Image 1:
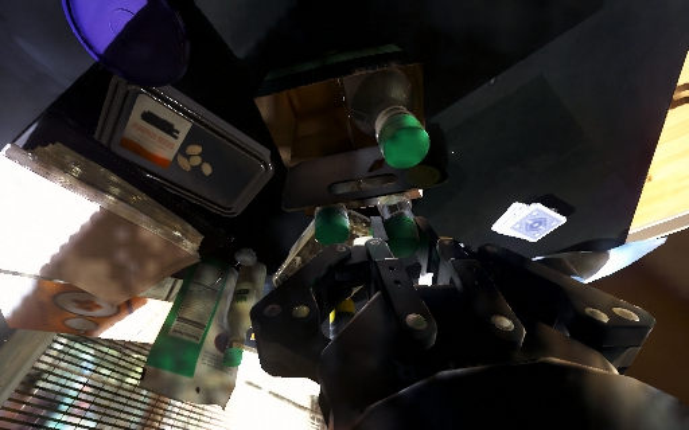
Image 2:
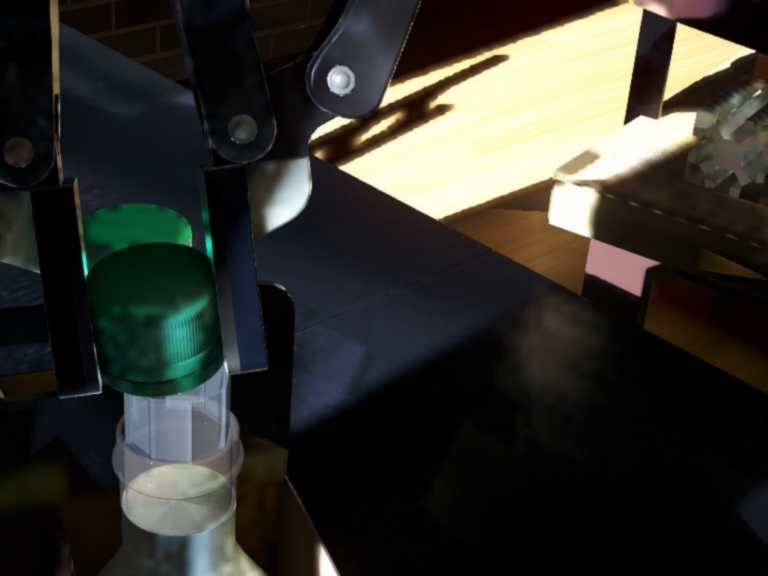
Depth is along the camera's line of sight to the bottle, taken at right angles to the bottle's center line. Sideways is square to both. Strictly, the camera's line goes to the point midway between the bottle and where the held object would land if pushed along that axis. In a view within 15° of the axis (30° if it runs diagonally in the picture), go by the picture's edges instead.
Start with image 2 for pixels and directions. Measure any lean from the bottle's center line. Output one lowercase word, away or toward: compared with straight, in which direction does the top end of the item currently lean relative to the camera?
toward
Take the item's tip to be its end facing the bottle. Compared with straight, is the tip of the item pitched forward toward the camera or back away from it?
The tip is pitched back away from the camera.
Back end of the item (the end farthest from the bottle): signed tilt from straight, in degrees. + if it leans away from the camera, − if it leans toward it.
-7°
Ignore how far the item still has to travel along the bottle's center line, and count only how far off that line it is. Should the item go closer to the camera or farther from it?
Farther
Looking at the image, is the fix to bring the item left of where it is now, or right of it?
The fix is to bring it right.
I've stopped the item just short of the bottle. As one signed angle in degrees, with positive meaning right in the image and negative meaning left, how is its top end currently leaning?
-5°
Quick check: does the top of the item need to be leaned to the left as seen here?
No.
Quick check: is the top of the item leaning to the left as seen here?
Yes.
